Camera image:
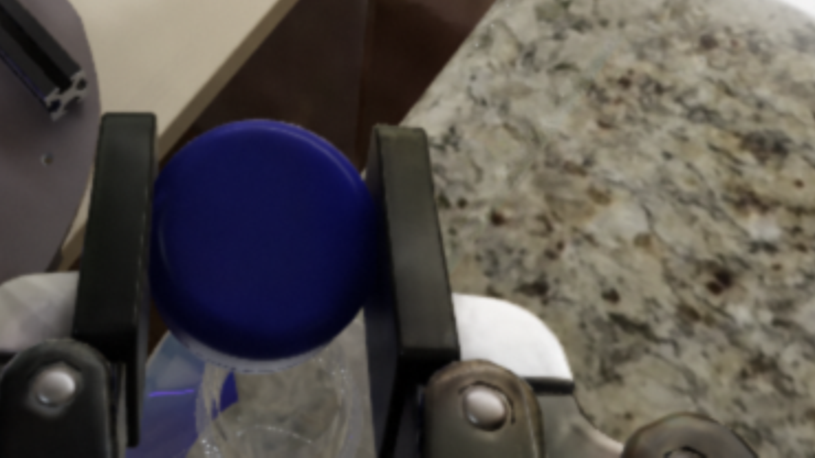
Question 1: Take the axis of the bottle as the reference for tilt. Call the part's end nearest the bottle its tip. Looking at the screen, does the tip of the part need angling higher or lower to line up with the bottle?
Lower
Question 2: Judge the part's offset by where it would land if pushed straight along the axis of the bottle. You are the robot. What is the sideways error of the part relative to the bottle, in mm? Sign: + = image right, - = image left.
-2 mm
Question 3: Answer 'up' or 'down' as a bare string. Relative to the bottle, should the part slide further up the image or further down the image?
down
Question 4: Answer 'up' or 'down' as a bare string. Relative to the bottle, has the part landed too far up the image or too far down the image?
up
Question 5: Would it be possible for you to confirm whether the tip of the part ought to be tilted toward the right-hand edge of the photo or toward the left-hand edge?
It ought to be tilted toward the right-hand edge.
